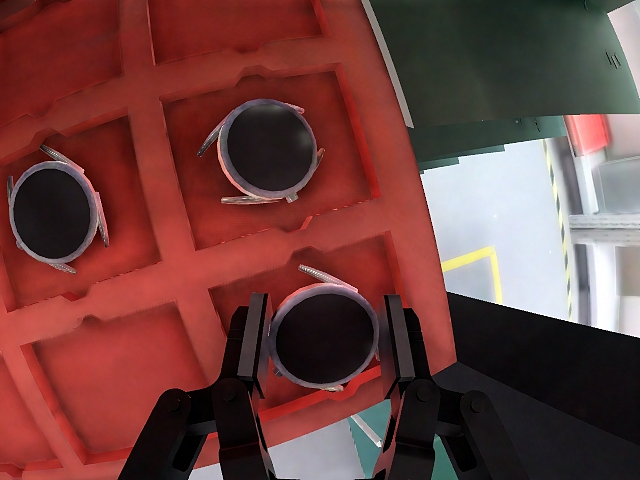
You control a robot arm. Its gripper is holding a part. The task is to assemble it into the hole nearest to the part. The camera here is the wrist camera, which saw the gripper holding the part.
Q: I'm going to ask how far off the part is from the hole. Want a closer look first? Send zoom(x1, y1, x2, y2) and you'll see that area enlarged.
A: zoom(90, 120, 450, 480)
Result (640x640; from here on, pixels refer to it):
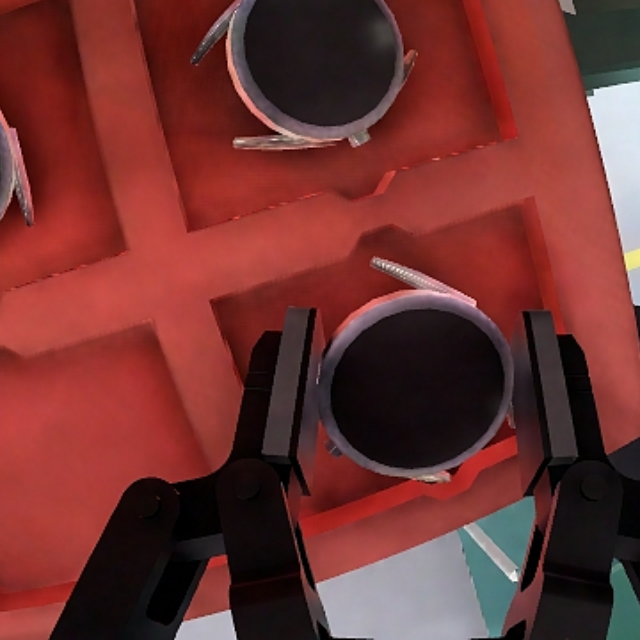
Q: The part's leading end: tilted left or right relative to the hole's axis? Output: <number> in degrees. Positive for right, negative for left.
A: 6.5
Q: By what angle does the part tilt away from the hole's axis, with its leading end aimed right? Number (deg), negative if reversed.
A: 6.5
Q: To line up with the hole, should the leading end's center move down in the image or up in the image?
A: down
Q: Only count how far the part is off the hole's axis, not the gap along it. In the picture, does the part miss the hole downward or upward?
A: It misses upward in the picture.
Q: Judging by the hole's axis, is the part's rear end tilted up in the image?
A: no
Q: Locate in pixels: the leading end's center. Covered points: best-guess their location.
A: (411, 375)
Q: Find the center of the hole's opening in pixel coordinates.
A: (419, 373)
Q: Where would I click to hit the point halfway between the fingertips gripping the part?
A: (418, 348)
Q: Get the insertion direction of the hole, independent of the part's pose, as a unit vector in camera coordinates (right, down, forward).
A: [-0.29, -0.03, 0.96]
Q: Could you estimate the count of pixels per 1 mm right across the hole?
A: 3.6
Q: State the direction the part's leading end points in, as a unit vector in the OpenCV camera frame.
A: [-0.18, -0.12, 0.98]
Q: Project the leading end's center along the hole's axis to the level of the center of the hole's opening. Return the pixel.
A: (395, 361)
